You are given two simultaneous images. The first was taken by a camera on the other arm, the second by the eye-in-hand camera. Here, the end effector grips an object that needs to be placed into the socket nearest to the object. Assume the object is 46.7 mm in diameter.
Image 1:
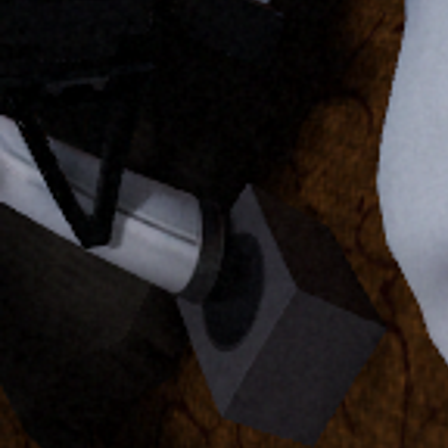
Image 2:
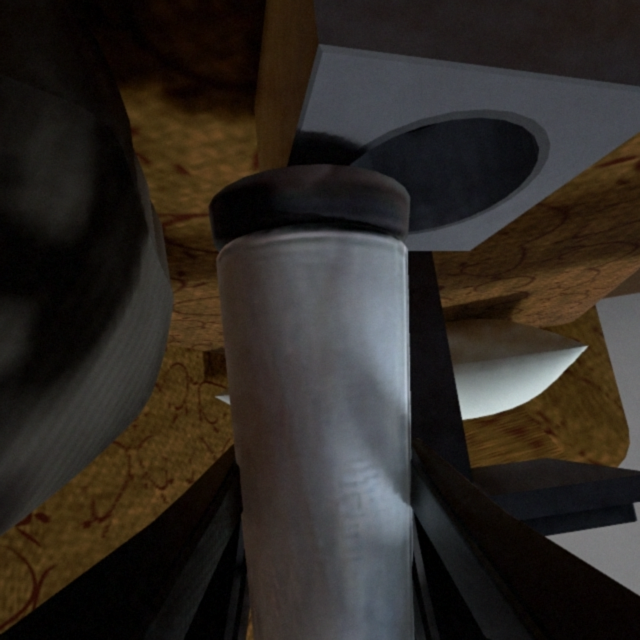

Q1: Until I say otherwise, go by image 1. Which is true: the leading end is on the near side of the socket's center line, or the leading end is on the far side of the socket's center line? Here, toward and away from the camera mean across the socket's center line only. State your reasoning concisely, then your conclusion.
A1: Image 1: leading end at (202, 252), socket at (232, 290)
Image 2: leading end at (310, 214), socket at (429, 188)
Let g be the gap along the axis, d the offset away from image 1's camera, and s the offset downward in image 1
s ≈ -9.6 mm
In image 1 it looks 18.9 mm out along the axis: 0.86 g + 0.51 d + 0.01 s = 18.9
In image 2 it looks -27.7 mm across the axis (right is positive): -1.0 d - 0.09 s = -27.7
Solving: g = 5.1 mm, d = 28.6 mm
Answer: far side

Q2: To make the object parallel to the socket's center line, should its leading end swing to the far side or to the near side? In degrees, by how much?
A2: far side, 3°

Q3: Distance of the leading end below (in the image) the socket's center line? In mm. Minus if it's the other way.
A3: -9.6

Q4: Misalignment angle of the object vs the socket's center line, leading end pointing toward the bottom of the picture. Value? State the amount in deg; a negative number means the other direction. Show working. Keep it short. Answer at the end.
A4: Leading end at (202, 252)
30 mm back along its center line: (147, 228)
If it were straight, that would be at (150, 224)
The difference has a component of 5.2 px toward the bottom of the picture
At about 2.3 px/mm, that's 5.2 / 2.3 = 2.3 mm
Its tail end leans asin(2.3 / 30) = 4° that way, so its leading end points toward the top of the picture
Answer: -4

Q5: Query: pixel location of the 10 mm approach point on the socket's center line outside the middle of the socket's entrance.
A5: (215, 282)

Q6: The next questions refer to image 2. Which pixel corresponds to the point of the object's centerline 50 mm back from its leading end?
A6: (323, 430)

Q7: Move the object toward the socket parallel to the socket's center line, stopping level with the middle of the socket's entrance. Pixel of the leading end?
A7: (308, 195)

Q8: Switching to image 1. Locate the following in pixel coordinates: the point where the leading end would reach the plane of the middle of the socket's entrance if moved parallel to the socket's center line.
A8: (210, 256)

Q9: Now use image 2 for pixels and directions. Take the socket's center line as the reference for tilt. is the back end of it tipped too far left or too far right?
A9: left

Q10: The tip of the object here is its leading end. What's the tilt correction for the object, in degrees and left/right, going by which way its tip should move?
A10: 3° left
